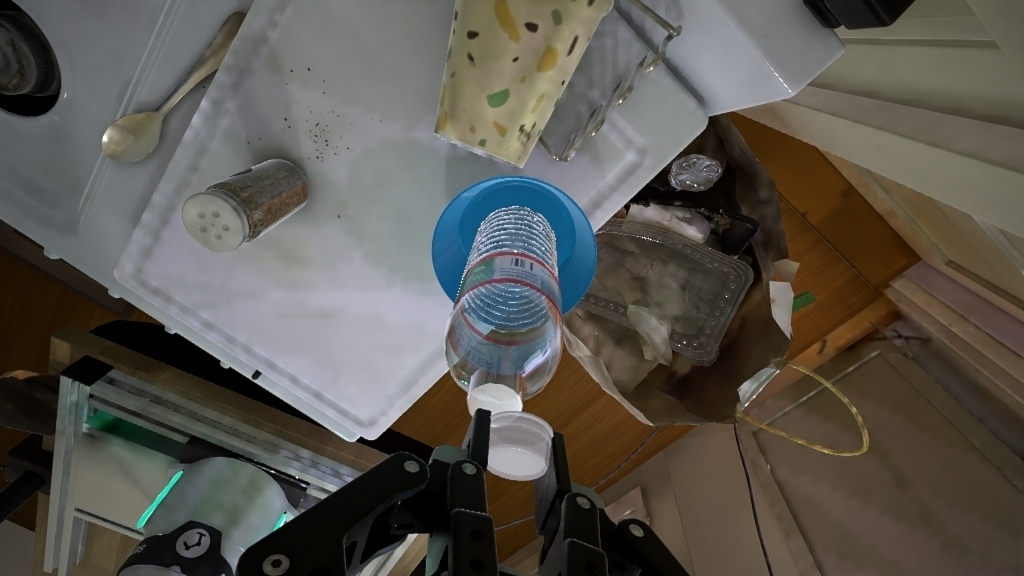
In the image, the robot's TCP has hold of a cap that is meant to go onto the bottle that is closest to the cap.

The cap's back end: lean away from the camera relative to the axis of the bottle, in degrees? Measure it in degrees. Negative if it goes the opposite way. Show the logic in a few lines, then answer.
If it were straight, the cap would be seen about 44° from end-on
It's seen about 59° from end-on
Its back end leans 59 - 44 = 15° away from the camera, so its leading end points toward the camera
Final answer: 15

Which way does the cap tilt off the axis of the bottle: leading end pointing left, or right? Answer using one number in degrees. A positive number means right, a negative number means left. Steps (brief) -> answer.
Leading end at [518, 430]
10 mm back along its center line: [515, 453]
If it were straight, that would be at [517, 449]
The difference has a component of 1.4 px left
At about 2.55 px/mm, that's 1.4 / 2.55 = 0.5 mm
Its back end leans asin(0.5 / 10) = 3° that way, so its leading end points right
Final answer: 3

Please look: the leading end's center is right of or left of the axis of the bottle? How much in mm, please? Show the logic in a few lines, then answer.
Leading end at [518, 430], bottle at [494, 405]
Gap along the axis ≈ 14.1 mm
Pushed straight on, it lands at [520, 407]
Its miss has a component of 26.1 px right
Scale that way ≈ 2.29 px/mm
Offset = 26.1 / 2.29 = 11.4 mm
Final answer: Right, 11.4 mm

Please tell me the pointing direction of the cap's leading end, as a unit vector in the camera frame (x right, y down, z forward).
[0.14, -0.66, 0.74]

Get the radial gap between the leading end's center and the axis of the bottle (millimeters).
11.4 mm
